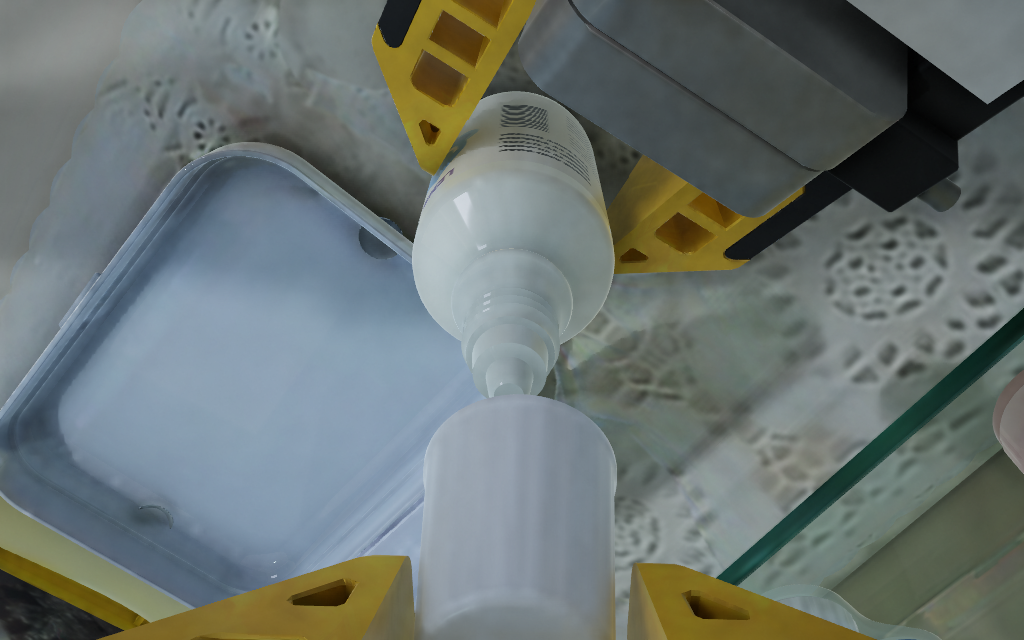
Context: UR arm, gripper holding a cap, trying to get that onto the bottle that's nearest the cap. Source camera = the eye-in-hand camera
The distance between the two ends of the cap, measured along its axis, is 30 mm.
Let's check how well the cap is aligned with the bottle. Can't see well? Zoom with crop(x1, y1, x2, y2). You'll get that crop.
crop(230, 110, 760, 640)
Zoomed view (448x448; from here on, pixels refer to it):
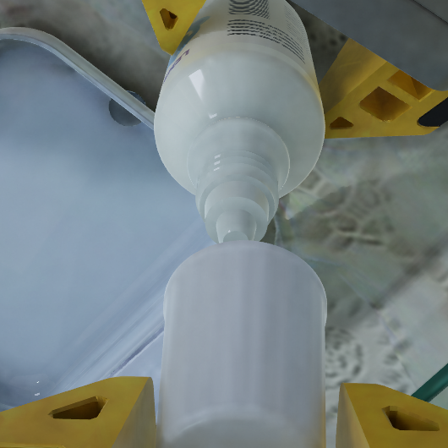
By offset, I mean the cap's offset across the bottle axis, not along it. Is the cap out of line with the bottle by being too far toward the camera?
Yes
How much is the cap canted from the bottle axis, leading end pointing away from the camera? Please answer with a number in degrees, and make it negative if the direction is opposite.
-1.0
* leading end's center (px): [245, 305]
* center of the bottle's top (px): [235, 241]
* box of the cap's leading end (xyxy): [164, 238, 326, 365]
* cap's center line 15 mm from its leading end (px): [242, 377]
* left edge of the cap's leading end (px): [164, 301]
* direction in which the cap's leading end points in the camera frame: [0.03, -0.49, 0.87]
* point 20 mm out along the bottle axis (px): [232, 306]
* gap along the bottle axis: 0.0306 m
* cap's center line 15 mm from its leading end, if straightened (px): [243, 376]
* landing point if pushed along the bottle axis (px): [248, 203]
